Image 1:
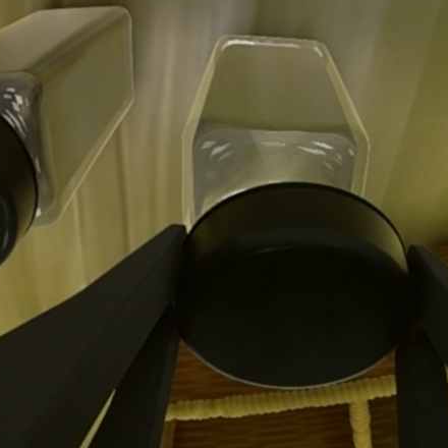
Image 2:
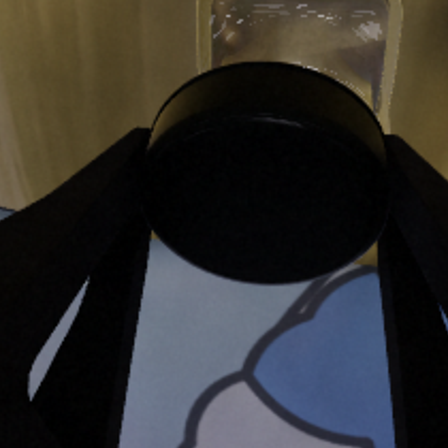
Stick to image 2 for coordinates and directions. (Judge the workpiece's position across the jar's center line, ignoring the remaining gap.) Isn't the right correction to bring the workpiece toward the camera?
Yes

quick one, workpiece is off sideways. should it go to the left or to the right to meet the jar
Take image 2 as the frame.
to the right

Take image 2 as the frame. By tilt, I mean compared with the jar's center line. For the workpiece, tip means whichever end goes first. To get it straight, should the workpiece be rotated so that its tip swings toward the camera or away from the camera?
Toward the camera
